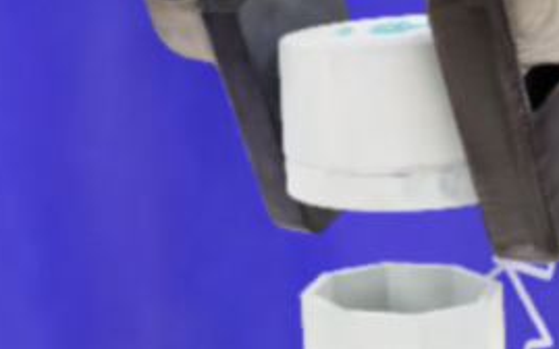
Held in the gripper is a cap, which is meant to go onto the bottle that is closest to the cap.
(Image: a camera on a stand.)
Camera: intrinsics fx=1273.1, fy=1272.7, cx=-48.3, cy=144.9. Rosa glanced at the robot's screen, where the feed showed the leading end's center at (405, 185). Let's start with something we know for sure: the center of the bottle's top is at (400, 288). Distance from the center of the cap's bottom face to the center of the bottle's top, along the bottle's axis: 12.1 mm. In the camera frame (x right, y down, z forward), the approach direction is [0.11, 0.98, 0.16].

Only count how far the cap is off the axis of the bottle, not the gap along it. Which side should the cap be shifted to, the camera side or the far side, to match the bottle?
The camera side, 6.0 mm.
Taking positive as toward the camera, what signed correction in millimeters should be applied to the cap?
+6.0 mm
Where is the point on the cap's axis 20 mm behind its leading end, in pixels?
(395, 33)
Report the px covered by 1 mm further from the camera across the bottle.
2.3
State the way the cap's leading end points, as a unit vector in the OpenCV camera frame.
[0.12, 0.98, 0.16]
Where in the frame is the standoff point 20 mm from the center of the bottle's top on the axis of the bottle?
(391, 135)
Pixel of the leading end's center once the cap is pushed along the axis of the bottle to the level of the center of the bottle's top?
(410, 274)
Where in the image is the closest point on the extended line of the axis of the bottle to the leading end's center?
(394, 196)
